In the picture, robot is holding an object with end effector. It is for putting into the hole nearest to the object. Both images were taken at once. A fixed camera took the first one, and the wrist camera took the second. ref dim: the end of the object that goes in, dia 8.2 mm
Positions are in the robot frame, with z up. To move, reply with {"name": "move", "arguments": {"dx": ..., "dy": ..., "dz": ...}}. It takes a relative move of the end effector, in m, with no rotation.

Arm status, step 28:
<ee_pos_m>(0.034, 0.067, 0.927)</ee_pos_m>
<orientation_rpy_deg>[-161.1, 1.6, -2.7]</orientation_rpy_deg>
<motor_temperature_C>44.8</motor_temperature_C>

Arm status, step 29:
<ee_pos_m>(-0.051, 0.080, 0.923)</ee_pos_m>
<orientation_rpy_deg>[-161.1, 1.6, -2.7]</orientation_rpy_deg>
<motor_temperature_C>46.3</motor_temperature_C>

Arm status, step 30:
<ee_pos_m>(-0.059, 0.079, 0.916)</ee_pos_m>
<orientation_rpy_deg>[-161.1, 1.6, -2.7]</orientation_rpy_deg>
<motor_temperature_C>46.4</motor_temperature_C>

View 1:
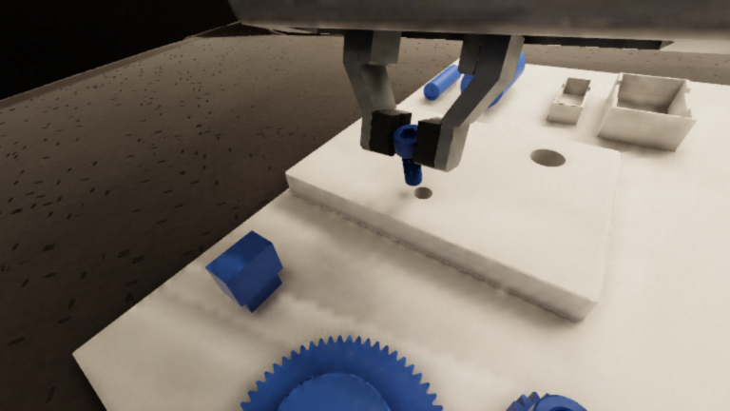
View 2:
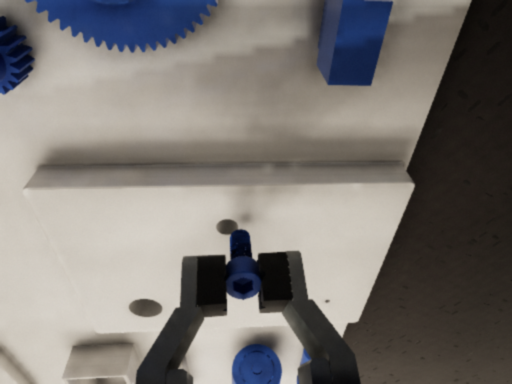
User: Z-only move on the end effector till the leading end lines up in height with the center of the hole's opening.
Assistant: {"name": "move", "arguments": {"dx": 0.000, "dy": 0.000, "dz": -0.006}}
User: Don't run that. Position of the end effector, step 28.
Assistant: (0.034, 0.067, 0.927)
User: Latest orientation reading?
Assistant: [-161.1, 1.6, -2.7]
